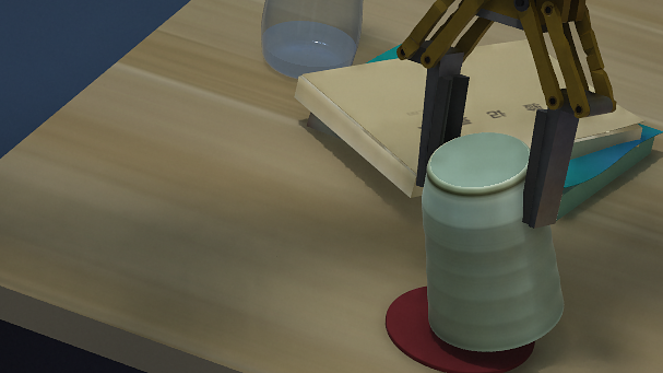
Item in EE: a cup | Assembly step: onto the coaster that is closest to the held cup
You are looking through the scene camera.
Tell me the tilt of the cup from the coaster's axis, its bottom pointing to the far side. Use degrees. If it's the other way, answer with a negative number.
4
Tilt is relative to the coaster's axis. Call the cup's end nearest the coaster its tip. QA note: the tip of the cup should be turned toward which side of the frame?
Left
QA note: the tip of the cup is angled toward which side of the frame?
Right
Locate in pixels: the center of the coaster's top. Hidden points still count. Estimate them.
(460, 327)
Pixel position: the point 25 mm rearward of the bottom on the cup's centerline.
(493, 278)
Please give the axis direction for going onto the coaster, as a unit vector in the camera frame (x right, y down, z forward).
[-0.12, 0.86, 0.50]
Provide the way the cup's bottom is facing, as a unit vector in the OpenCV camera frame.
[0.09, 0.84, 0.54]
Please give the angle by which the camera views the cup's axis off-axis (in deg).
53
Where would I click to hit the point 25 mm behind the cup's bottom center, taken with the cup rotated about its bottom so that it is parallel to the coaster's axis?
(502, 276)
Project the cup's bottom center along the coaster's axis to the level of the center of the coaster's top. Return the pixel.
(492, 331)
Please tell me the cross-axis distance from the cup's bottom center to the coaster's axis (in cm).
2.0
